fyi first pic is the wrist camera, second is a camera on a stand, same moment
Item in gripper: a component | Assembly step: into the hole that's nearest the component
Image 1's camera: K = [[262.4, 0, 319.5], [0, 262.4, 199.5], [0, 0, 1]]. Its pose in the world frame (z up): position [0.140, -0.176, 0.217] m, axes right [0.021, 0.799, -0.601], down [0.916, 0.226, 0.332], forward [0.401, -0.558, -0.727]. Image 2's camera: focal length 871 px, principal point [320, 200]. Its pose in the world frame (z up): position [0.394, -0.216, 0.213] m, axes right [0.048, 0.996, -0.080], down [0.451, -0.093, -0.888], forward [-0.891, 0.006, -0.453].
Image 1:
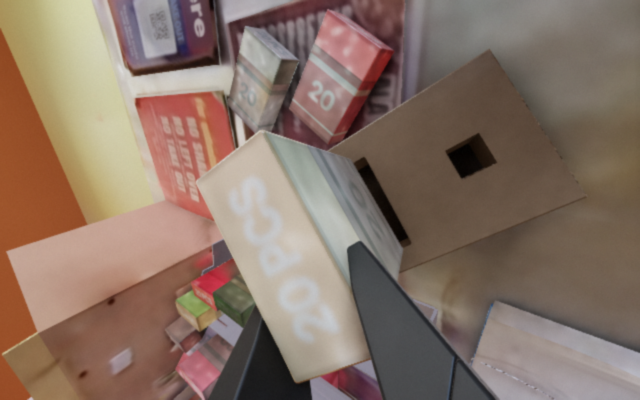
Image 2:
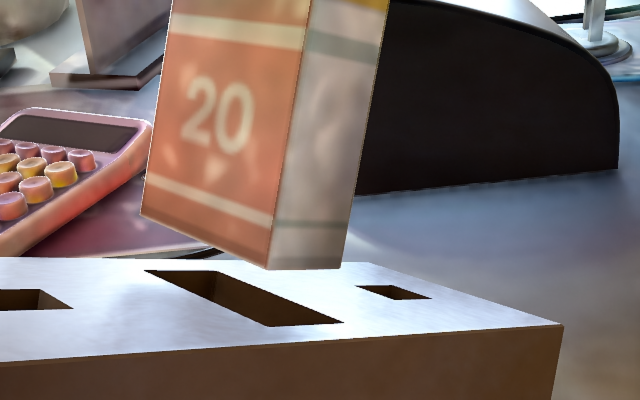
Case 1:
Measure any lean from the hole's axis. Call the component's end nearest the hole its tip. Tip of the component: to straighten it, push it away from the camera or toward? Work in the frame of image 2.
Toward
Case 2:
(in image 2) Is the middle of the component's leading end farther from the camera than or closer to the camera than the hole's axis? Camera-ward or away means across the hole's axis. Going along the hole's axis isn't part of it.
Closer
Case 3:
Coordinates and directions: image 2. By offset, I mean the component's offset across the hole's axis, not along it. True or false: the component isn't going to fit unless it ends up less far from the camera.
False
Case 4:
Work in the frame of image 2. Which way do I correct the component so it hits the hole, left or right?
right
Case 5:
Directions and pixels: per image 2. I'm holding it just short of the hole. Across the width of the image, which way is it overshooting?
To the left.
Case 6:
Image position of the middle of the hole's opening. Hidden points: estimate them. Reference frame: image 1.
[368, 208]
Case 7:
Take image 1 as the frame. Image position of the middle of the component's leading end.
[357, 213]
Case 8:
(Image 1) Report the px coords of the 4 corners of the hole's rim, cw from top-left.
[329, 177], [364, 156], [412, 244], [372, 261]
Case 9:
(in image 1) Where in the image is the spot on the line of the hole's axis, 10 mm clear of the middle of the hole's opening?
[365, 209]
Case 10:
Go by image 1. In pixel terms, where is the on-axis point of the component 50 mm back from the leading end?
[327, 230]
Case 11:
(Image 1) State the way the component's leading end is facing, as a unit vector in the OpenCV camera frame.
[0.34, -0.07, 0.94]
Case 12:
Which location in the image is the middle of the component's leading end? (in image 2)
[234, 240]
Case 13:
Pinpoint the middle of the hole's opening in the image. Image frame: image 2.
[238, 295]
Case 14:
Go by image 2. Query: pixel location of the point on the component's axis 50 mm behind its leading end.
[268, 41]
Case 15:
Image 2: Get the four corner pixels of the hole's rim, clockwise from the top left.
[142, 270], [215, 270], [346, 323], [268, 327]
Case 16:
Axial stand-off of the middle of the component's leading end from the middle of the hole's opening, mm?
14.0 mm
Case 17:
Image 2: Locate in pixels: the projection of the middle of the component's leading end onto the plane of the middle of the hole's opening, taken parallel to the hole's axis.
[226, 295]
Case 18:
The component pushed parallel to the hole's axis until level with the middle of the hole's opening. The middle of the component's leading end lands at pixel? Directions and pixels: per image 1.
[362, 212]
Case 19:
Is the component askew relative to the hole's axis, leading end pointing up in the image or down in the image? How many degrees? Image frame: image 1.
Up, 2°
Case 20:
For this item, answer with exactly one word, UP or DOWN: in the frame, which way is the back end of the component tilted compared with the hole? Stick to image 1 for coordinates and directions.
DOWN
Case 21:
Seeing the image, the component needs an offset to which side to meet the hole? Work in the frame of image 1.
The right
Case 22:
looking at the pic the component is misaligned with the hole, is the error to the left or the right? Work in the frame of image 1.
to the left
